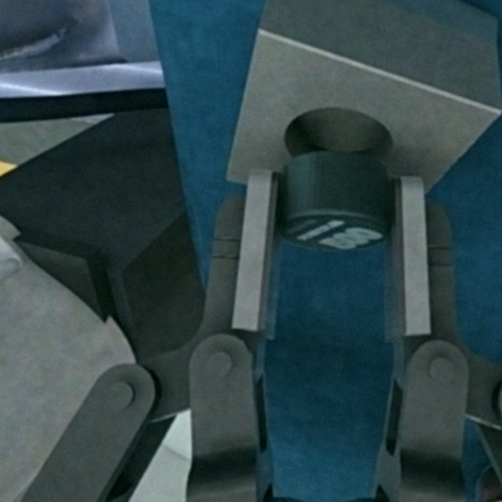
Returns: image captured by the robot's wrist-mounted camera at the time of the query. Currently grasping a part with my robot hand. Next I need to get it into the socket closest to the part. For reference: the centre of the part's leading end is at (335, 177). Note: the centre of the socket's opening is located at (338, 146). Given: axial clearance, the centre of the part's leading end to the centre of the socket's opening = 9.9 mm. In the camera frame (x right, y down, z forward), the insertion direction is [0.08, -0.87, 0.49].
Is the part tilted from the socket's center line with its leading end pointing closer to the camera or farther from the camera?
closer

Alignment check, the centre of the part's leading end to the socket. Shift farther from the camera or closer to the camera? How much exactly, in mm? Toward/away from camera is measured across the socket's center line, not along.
0.0 mm

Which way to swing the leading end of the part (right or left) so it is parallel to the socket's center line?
right

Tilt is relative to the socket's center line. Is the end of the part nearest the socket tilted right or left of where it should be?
left

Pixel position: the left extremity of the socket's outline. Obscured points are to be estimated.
(283, 139)

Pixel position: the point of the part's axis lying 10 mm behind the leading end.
(334, 213)

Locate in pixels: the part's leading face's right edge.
(390, 180)

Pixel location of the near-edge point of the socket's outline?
(343, 107)

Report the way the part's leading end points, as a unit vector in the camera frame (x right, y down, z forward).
[0.02, -0.94, 0.34]

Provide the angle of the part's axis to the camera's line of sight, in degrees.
64

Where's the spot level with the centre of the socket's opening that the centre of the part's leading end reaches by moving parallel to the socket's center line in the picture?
(339, 146)

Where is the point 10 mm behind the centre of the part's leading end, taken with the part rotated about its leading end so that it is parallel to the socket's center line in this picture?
(332, 210)
